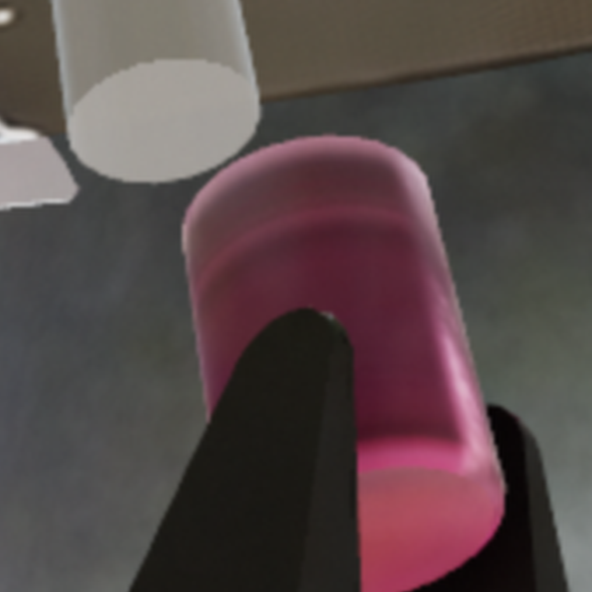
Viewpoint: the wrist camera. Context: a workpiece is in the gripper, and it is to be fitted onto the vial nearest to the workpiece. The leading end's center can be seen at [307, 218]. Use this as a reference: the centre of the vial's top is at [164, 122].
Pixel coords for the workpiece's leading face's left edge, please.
[183, 243]
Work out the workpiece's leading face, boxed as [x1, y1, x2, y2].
[182, 135, 429, 295]
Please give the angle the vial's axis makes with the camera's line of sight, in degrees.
52 deg
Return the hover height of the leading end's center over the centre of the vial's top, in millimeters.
3.2 mm
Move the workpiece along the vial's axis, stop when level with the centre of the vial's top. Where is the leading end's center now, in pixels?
[298, 180]
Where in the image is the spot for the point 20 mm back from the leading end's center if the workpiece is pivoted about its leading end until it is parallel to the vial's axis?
[366, 489]
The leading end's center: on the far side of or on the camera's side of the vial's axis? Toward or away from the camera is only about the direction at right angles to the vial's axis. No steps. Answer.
Far side
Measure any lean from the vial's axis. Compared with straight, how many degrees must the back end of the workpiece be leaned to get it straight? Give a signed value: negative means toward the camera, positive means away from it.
+2°
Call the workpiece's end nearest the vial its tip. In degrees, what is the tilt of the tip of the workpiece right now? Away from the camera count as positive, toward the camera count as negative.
+2°
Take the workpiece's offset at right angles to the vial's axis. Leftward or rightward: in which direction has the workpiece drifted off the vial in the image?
Rightward
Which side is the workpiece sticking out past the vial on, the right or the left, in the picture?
right
